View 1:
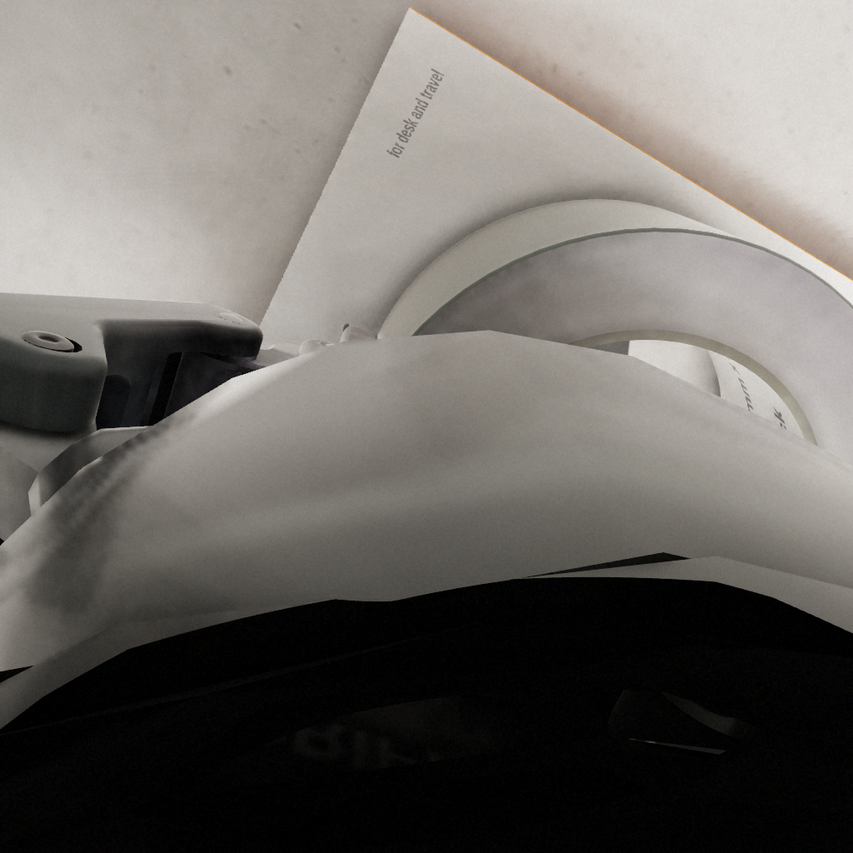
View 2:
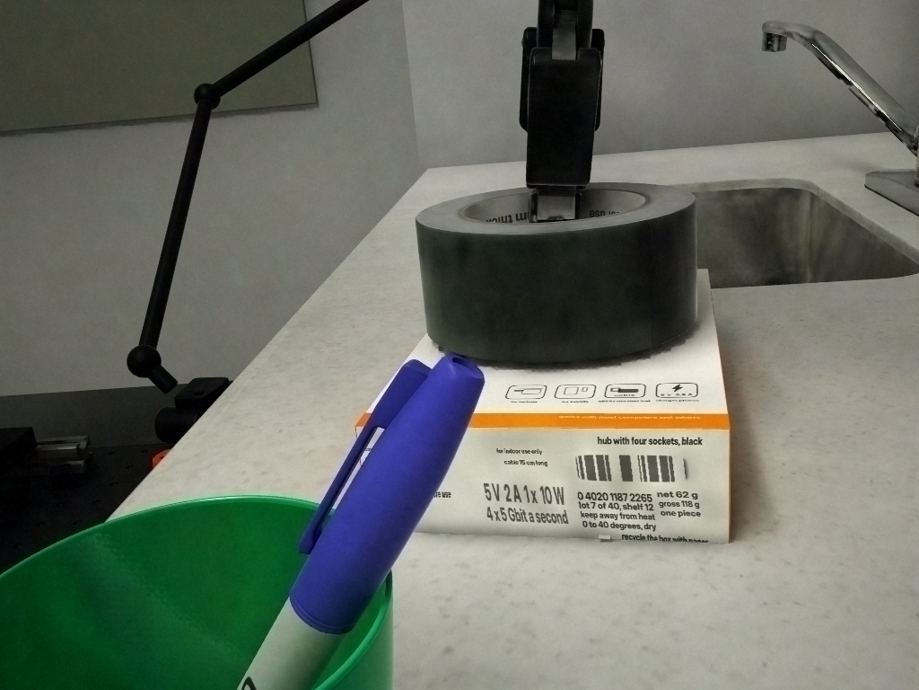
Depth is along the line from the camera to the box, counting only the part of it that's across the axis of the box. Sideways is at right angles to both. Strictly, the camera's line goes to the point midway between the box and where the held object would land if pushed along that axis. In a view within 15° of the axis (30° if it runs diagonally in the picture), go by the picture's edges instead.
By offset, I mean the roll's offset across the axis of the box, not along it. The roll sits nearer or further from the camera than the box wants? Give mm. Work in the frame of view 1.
Nearer, 7.5 mm.
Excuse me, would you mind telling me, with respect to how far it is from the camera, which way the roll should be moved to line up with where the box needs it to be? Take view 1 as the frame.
Farther from the camera
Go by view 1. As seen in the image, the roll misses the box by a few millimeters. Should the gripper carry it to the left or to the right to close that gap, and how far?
To the right, 8.0 mm
